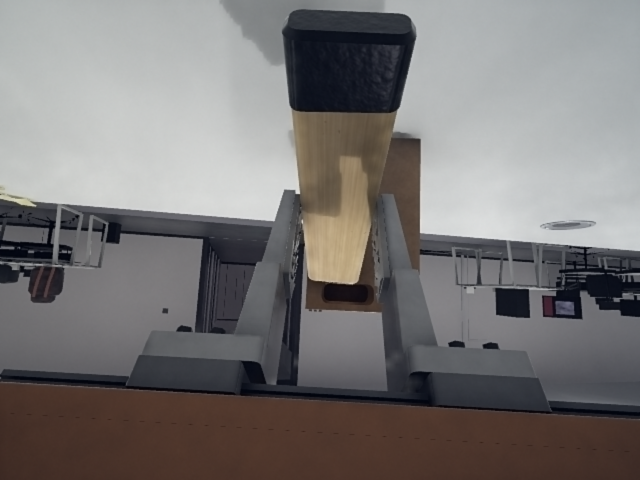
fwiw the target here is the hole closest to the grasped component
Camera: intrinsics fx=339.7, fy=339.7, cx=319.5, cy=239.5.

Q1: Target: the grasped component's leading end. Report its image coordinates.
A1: x=333, y=275
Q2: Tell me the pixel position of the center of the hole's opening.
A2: x=347, y=293
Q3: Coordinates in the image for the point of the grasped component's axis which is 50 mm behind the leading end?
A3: x=336, y=229
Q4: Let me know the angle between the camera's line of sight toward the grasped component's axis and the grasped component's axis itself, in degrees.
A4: 23 degrees
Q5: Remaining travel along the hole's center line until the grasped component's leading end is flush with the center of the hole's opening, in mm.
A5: Can't tell exactly from nearly end-on: roughly 0 to 15 mm. A look from the side would settle it.
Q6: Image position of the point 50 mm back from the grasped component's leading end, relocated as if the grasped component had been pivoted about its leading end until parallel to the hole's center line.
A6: x=332, y=270
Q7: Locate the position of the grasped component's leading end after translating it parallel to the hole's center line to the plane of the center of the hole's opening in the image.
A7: x=333, y=275
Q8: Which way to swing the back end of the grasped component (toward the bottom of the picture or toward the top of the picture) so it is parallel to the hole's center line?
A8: Down
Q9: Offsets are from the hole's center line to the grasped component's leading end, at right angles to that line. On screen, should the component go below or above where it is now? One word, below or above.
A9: below
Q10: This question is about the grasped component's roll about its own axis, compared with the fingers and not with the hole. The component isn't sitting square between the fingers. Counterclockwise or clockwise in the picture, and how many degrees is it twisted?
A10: Clockwise, 2°
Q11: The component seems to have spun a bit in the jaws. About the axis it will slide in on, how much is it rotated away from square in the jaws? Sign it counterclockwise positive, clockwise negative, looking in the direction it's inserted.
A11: -2°
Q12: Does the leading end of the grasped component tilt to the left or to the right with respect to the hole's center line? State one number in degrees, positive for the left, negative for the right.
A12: 2
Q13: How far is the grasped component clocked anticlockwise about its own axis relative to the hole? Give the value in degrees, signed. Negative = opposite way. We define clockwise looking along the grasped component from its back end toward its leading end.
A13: -2
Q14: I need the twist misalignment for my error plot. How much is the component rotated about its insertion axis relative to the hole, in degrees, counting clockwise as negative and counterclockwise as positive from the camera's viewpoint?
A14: -2°
